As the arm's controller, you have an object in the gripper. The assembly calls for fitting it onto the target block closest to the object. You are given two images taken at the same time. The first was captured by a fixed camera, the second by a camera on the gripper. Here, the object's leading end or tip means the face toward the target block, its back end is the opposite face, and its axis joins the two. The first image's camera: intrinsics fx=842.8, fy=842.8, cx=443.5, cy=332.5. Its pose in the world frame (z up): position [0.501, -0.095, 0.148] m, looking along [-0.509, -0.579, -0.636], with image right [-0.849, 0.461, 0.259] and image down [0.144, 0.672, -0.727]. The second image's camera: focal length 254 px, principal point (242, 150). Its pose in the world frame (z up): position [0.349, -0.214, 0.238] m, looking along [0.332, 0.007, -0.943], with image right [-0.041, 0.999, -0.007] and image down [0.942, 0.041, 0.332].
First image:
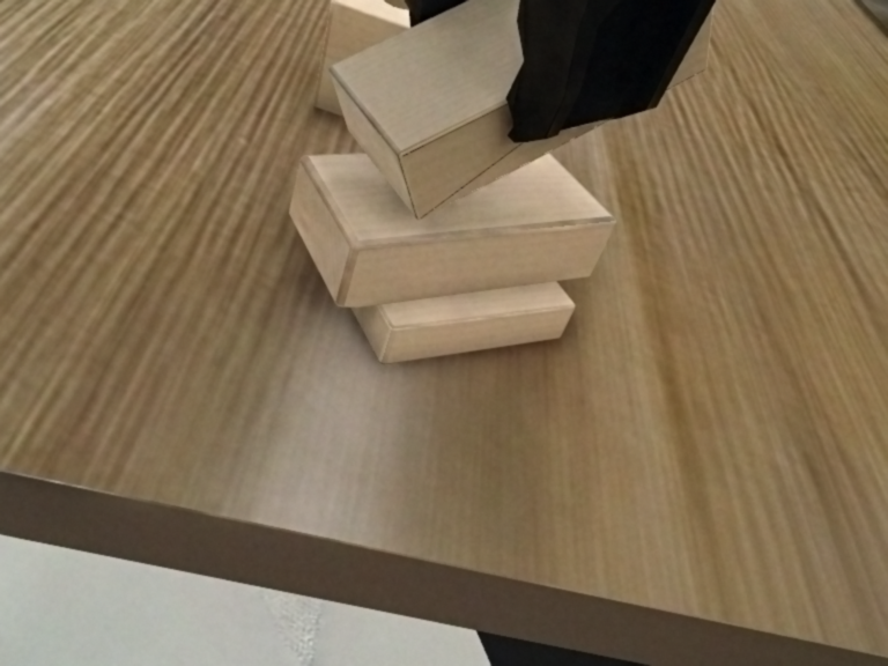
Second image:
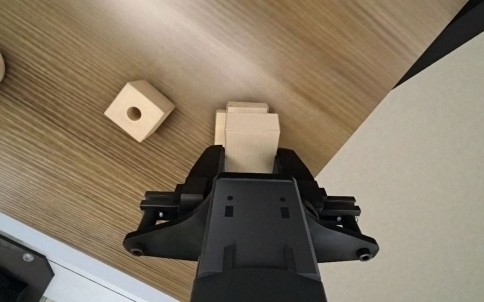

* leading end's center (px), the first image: (523, 102)
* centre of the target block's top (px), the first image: (464, 187)
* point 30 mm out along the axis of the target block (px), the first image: (510, 45)
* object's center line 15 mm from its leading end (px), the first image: (516, 33)
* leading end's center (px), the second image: (249, 149)
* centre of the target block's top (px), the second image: (245, 147)
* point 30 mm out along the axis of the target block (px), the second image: (246, 163)
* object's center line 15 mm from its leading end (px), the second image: (250, 167)
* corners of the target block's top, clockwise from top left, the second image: (226, 104), (269, 106), (263, 185), (224, 184)
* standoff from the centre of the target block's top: 0.020 m
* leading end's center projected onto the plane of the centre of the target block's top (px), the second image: (249, 140)
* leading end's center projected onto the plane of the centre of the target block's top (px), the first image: (492, 192)
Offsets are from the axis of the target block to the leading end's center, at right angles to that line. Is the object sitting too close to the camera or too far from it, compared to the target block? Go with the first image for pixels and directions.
Too far
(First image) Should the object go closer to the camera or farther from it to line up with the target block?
Closer
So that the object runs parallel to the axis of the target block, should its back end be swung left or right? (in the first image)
right
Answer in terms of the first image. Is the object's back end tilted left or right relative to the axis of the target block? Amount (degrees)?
left, 20.2°
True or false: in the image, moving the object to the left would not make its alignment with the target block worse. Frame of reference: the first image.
True
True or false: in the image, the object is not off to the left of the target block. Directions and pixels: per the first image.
True
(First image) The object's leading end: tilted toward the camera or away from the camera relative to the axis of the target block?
away
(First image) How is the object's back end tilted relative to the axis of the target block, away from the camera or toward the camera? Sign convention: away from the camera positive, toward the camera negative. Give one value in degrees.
-19.5
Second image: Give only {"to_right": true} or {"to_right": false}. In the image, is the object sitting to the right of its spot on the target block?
{"to_right": true}
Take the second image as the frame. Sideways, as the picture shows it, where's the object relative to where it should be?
Too far right
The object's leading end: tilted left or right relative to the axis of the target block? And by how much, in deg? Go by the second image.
right, 1.4°
